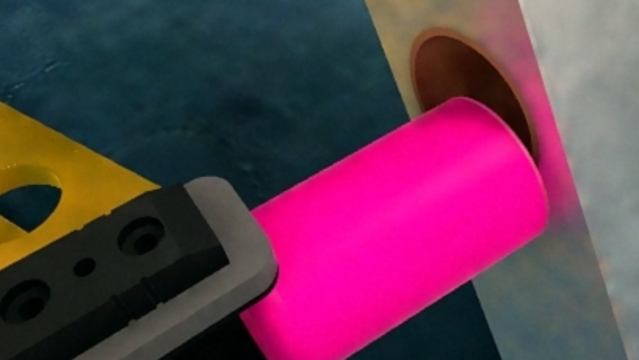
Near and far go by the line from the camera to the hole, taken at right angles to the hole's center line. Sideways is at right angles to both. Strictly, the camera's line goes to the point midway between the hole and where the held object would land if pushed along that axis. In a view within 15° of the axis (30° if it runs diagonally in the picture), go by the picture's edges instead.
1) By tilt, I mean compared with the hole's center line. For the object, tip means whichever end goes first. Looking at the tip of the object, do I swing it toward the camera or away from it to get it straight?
Away

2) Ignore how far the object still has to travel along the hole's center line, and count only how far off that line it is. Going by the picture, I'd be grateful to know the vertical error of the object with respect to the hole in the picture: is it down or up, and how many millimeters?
Down, 11.6 mm

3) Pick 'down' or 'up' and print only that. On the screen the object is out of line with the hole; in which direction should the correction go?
up

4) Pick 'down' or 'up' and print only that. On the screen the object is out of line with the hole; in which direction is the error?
down

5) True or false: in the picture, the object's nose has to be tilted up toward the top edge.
True

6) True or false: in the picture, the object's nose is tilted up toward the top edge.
False

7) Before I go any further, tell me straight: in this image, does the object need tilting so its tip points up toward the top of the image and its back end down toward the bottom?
Yes
